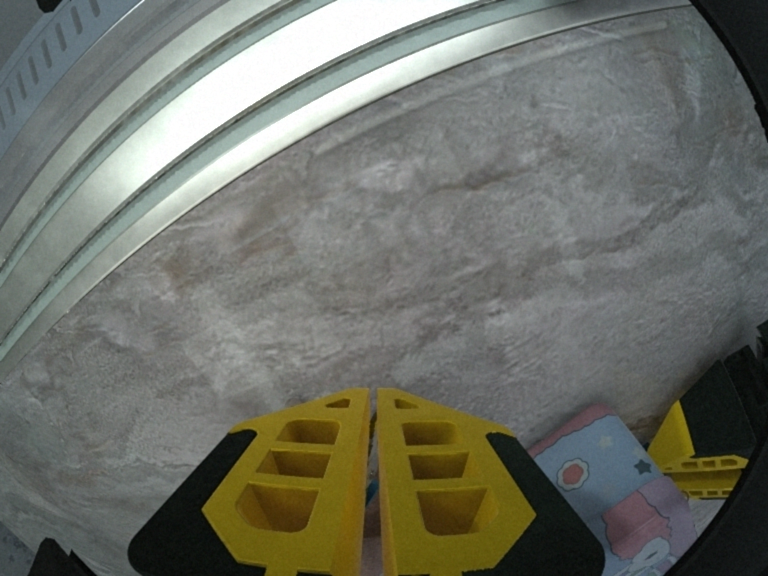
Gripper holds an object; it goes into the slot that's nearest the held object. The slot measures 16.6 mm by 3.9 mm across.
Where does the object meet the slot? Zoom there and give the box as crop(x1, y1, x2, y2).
crop(260, 340, 450, 530)
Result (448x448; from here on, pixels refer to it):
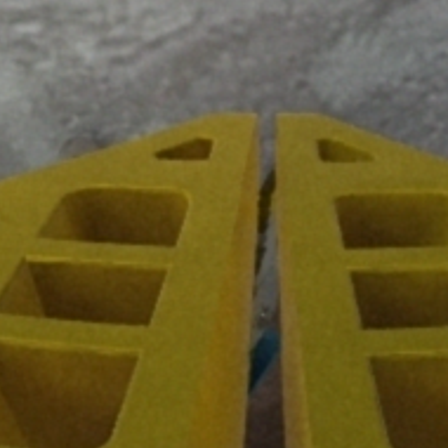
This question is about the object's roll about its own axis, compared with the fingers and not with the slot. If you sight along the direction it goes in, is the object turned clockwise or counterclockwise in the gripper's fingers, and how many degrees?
Clockwise, 25 degrees
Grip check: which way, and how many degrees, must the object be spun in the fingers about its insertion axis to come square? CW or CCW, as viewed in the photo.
CCW 25°
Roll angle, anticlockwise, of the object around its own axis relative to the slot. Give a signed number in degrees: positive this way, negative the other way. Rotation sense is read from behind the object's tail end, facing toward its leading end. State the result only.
0
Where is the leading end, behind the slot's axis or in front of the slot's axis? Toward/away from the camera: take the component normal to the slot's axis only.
Behind
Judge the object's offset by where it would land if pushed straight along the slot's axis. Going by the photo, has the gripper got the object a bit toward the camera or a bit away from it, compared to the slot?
A bit away from the camera, 3.0 mm.
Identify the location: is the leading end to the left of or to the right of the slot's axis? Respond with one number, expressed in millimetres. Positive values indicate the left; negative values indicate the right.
-0.2
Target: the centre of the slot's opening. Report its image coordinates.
[243, 377]
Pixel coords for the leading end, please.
[252, 337]
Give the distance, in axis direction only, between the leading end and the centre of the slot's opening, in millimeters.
5.9
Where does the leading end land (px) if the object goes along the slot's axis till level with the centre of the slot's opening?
[248, 361]
